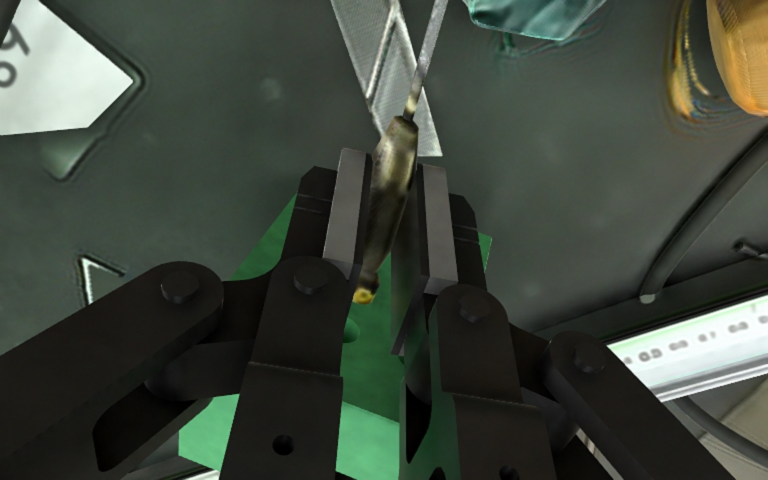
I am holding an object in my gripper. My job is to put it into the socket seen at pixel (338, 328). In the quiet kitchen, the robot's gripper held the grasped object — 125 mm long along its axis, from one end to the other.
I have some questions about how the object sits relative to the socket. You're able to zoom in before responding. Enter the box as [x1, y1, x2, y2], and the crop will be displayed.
[200, 180, 440, 420]
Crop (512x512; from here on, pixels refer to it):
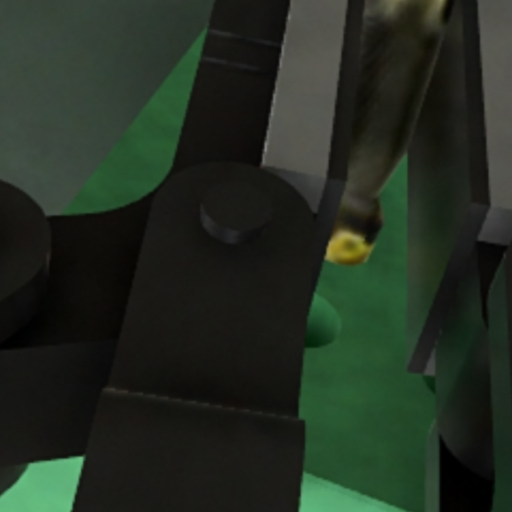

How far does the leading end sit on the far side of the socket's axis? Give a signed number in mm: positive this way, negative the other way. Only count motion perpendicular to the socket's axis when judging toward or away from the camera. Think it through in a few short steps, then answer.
Leading end at (333, 245), socket at (296, 316)
Gap along the axis ≈ 4.9 mm
Pushed straight in, it lands at (325, 274)
Its miss has a component of 47.9 px to the far side
Scale that way ≈ 6.13 px/mm
Offset = 47.9 / 6.13 = 7.8 mm
=> +7.8

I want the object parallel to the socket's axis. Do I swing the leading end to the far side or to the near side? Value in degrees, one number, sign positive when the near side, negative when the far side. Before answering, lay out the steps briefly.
Leading end at (333, 245)
30 mm back along its center line: (390, 48)
If it were straight, that would be at (390, 42)
The difference has a component of 5.5 px to the near side
At about 5.41 px/mm, that's 5.5 / 5.41 = 1.0 mm
Its back end leans asin(1.0 / 30) = 2° that way, so its leading end points to the far side
=> +2

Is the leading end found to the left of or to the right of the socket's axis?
Right

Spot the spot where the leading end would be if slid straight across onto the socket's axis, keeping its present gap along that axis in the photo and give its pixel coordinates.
(303, 287)

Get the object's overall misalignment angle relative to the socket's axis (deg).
2

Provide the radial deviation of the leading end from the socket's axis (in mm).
8.1
